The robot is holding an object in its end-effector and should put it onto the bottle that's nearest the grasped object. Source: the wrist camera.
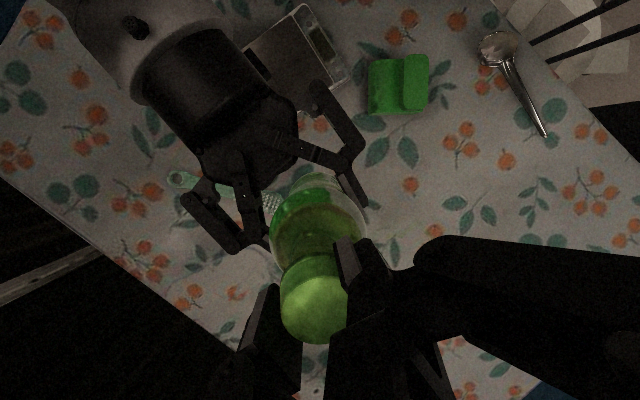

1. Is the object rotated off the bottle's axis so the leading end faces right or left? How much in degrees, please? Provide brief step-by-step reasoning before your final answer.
Leading end at (318, 284)
10 mm back along its center line: (321, 300)
If it were straight, that would be at (317, 296)
The difference has a component of 3.2 px right
At about 2.7 px/mm, that's 3.2 / 2.7 = 1.2 mm
Its rear end leans asin(1.2 / 10) = 7° that way, so its leading end points left
Answer: 7° left
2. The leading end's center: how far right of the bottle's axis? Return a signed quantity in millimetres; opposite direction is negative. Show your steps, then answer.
Leading end at (318, 284), bottle at (317, 272)
Gap along the axis ≈ 18.3 mm
Pushed straight on, it lands at (318, 267)
Its miss has a component of 0.6 px right
Scale that way ≈ 2.17 px/mm
Offset = 0.6 / 2.17 = 0.3 mm
Answer: 0.3
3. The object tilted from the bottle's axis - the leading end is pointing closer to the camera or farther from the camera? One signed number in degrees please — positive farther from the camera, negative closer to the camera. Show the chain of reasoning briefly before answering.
If it were straight, the object would be seen about 25° from end-on
It's seen about 36° from end-on
Its rear end leans 36 - 25 = 11° farther from the camera, so its leading end points closer to the camera
Answer: -11
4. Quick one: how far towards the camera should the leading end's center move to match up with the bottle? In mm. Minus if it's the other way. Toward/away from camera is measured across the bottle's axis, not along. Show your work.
Leading end at (318, 284), bottle at (317, 272)
Gap along the axis ≈ 18.3 mm
Pushed straight on, it lands at (318, 267)
Its miss has a component of 5.3 px closer to the camera
Scale that way ≈ 2.06 px/mm
Offset = 5.3 / 2.06 = 2.6 mm
Answer: -2.6
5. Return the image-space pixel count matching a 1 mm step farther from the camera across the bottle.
2.1
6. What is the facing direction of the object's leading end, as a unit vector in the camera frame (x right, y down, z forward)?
[-0.12, -0.34, 0.93]
